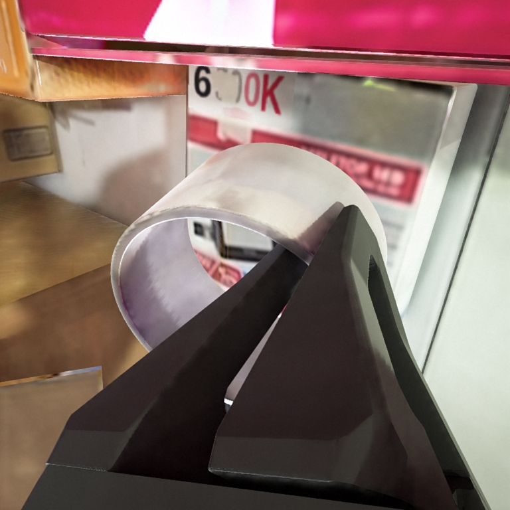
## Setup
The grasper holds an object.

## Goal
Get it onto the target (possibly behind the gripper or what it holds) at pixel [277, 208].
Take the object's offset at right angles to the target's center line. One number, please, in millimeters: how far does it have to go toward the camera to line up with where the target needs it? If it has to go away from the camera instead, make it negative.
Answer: -3.7 mm
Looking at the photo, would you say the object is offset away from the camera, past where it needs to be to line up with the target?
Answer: No
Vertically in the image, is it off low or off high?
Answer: Low
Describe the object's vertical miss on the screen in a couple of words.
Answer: Too far down
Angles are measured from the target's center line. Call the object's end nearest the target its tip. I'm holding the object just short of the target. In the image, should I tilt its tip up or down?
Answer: Down
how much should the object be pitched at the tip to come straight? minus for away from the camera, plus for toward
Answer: +5°
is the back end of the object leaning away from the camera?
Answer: no
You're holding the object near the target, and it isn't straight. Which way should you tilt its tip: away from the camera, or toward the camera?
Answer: toward
